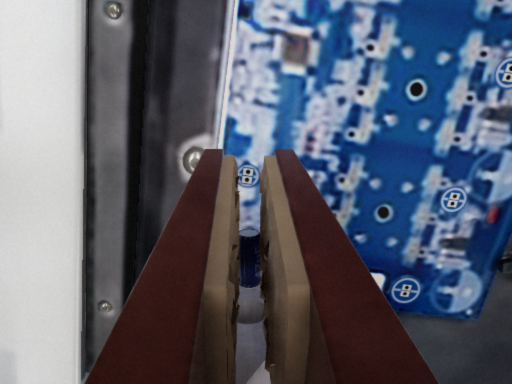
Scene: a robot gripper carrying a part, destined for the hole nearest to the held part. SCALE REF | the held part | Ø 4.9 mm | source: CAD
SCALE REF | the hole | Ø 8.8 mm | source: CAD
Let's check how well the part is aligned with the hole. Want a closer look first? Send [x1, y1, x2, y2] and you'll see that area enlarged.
[130, 164, 350, 384]
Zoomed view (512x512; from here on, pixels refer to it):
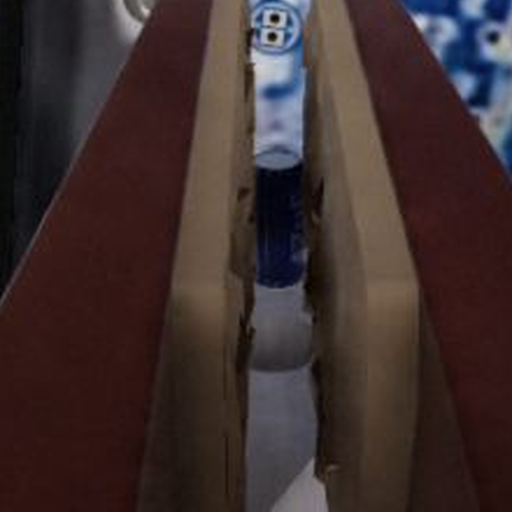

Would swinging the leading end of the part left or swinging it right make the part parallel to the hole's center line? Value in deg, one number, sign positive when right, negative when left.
-1

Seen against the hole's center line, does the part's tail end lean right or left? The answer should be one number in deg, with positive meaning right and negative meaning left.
-1

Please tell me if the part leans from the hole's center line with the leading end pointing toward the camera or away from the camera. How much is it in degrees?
Toward, 2°

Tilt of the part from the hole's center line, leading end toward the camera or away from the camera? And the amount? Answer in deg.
Toward, 2°

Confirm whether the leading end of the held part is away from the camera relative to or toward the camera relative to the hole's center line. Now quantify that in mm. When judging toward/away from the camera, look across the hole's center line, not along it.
Toward, 4.3 mm
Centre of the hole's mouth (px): (274, 342)
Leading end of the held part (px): (277, 277)
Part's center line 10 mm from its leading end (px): (276, 170)
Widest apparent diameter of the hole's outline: 93 px
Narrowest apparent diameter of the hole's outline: 57 px
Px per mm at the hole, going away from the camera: 6.5
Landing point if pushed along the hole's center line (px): (276, 371)
